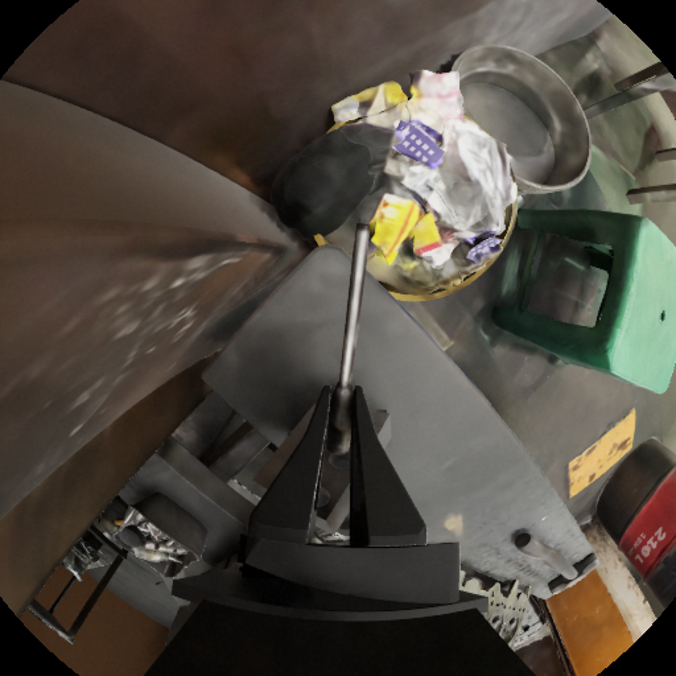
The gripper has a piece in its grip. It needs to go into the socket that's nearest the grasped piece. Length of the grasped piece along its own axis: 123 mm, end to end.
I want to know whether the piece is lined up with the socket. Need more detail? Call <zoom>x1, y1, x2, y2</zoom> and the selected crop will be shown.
<zoom>280, 340, 420, 480</zoom>
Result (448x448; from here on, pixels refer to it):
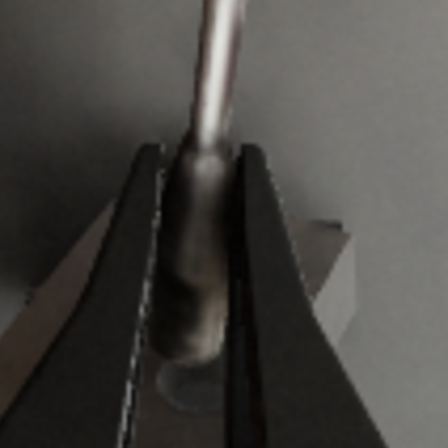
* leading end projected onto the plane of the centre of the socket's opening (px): (189, 365)
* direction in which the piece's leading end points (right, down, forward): [-0.09, 0.86, 0.50]
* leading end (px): (181, 339)

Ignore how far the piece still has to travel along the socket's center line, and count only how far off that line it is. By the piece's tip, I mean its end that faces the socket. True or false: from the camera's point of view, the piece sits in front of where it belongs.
False

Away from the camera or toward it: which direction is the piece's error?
Away from the camera.
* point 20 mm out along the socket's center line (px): (178, 320)
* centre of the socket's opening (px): (195, 381)
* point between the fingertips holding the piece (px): (198, 162)

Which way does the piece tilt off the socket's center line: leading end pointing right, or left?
left

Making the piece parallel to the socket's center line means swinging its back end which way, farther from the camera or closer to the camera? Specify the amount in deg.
closer, 1°
